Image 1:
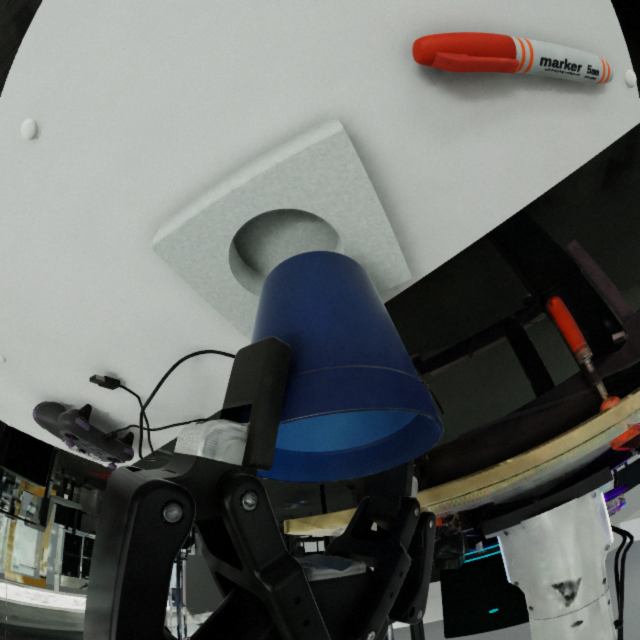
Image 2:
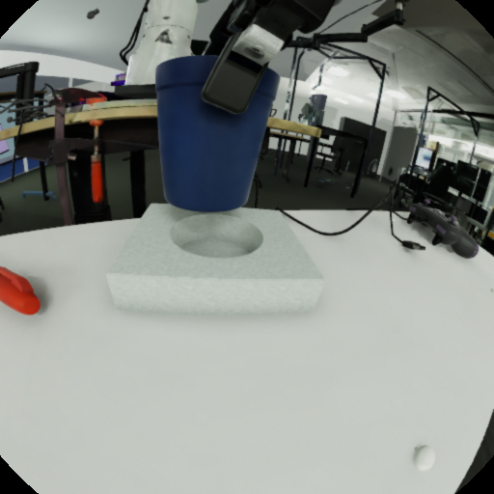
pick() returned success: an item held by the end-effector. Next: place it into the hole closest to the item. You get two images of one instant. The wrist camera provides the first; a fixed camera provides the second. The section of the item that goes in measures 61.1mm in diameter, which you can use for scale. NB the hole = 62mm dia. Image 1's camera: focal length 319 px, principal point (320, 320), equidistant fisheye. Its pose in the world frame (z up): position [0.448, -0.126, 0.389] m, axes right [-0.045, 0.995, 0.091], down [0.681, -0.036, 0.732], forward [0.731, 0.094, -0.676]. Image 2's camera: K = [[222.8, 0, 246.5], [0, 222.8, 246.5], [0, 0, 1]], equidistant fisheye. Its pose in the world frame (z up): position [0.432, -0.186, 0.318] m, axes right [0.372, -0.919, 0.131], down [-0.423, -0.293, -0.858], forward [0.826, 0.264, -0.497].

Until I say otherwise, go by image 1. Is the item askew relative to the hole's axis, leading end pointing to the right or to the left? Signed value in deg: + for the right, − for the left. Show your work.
Leading end at (316, 294)
50 mm back along its center line: (327, 376)
If it were straight, that would be at (326, 377)
The difference has a component of 0.9 px to the right
At about 2.44 px/mm, that's 0.9 / 2.44 = 0.4 mm
Its back end leans asin(0.4 / 50) = 0° that way
Answer: 0
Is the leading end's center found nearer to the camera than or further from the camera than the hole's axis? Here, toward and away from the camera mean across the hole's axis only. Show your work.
Image 1: leading end at (316, 294), hole at (286, 260)
Image 2: leading end at (206, 198), hole at (216, 232)
Let g be the gap along the axis, d the offset away from image 1's camera, and s the offset to the right in image 1
s ≈ 14.4 mm
In image 1 it looks 17.7 mm out along the axis: 0.59 g + 0.8 d - 0.06 s = 17.7
In image 2 it looks 22.6 mm out along the axis: 0.89 g + 0.41 d + 0.18 s = 22.6
Solving: g = 17.9 mm, d = 10.0 mm
Answer: further
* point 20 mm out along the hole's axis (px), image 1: (286, 284)
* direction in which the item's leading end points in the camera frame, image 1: [-0.10, -0.73, 0.68]
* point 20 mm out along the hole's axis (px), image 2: (219, 203)
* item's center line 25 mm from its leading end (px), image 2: (208, 162)
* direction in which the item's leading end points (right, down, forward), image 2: [-0.12, 0.86, 0.50]
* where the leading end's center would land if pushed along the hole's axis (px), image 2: (204, 221)
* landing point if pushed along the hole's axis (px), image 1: (314, 272)
